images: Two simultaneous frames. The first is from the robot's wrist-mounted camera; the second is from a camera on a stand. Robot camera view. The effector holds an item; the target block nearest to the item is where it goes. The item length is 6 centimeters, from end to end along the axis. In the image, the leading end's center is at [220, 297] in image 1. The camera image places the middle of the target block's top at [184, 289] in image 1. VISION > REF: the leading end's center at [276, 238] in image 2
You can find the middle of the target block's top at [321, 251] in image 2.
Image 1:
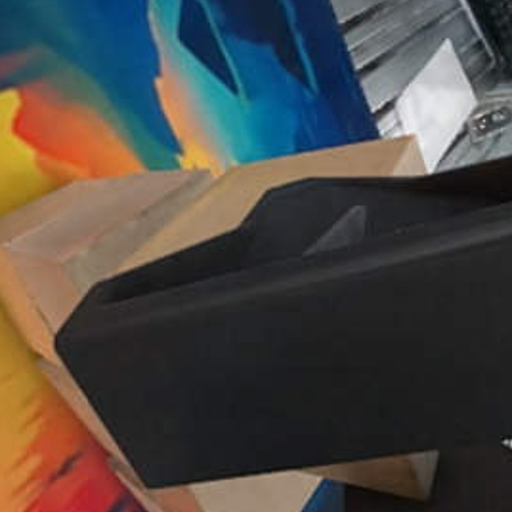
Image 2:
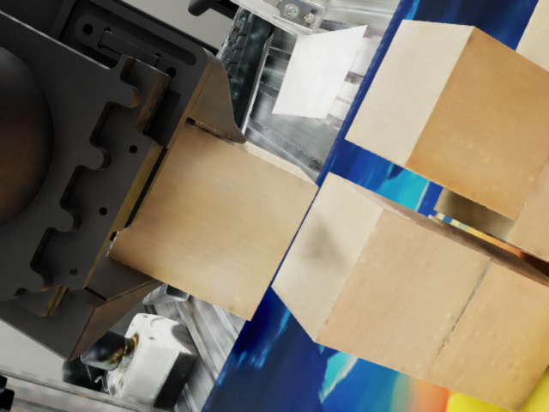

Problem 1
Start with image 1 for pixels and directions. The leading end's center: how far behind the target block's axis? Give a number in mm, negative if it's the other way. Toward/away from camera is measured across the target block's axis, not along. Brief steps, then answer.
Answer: Image 1: leading end at [220, 297], target block at [184, 289]
Image 2: leading end at [276, 238], target block at [321, 251]
Let g be the gap along the axis, d the offset away from image 1's camera, and s the offset downward in image 1
s ≈ -0.3 mm
In image 1 it looks 10.6 mm out along the axis: 0.57 g + 0.82 d = 10.6
In image 2 it looks 19.1 mm out along the axis: 0.88 g + 0.25 d - 0.4 s = 19.1
Solving: g = 22.3 mm, d = -2.6 mm
Answer: -2.6
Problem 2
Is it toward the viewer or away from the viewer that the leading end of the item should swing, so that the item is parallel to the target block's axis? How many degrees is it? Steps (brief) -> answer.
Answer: Leading end at [220, 297]
10 mm back along its center line: [247, 297]
If it were straight, that would be at [241, 302]
The difference has a component of 4.7 px away from the viewer
At about 2.71 px/mm, that's 4.7 / 2.71 = 1.7 mm
Its rear end leans asin(1.7 / 10) = 10° that way, so its leading end points toward the viewer
Answer: Away, 10°
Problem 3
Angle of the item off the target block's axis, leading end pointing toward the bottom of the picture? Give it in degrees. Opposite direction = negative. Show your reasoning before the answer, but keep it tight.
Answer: Leading end at [220, 297]
10 mm back along its center line: [247, 297]
If it were straight, that would be at [241, 302]
The difference has a component of 6.3 px toward the top of the picture
At about 3.69 px/mm, that's 6.3 / 3.69 = 1.7 mm
Its rear end leans asin(1.7 / 10) = 10° that way, so its leading end points toward the bottom of the picture
Answer: 10
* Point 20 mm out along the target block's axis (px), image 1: [221, 298]
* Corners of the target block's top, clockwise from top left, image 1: [59, 263], [209, 166], [274, 308], [156, 425]
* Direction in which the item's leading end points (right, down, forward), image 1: [-0.82, 0.13, 0.56]
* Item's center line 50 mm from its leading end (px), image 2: [167, 186]
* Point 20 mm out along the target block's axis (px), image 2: [282, 235]
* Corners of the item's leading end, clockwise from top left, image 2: [299, 167], [319, 187], [250, 321], [241, 280]
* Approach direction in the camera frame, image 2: [0.84, 0.36, 0.40]
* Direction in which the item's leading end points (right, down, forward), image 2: [0.89, 0.43, 0.17]
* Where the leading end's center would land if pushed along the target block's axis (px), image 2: [320, 256]
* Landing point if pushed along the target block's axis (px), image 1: [178, 287]
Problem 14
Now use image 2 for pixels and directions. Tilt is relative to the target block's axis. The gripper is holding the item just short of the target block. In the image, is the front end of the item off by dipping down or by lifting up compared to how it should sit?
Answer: down
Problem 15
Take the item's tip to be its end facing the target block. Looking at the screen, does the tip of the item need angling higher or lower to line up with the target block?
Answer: Higher
